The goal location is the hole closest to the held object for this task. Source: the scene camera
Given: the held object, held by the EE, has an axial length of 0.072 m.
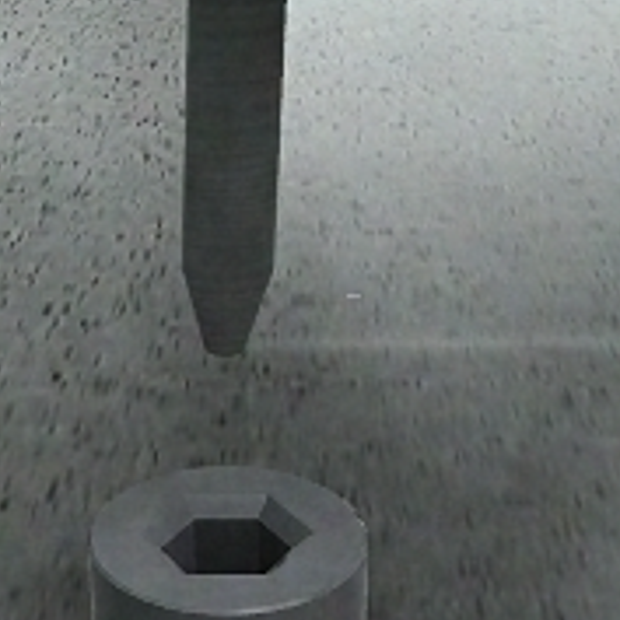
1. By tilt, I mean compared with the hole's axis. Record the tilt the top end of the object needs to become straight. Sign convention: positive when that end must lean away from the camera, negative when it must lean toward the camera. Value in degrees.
-4°
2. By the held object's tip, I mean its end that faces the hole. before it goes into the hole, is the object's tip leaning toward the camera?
yes
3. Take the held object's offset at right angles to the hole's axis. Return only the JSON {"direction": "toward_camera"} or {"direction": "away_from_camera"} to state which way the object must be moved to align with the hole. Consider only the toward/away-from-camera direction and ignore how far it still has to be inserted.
{"direction": "toward_camera"}
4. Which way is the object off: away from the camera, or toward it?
away
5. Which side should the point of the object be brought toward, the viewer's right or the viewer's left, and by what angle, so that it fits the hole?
The viewer's right, 3°
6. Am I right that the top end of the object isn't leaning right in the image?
No
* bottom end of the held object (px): [224, 351]
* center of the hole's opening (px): [225, 533]
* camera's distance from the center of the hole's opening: 14.7 cm
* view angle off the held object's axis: 67°
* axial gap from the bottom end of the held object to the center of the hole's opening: 14.4 mm
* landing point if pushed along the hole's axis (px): [227, 509]
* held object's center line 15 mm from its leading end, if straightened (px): [221, 169]
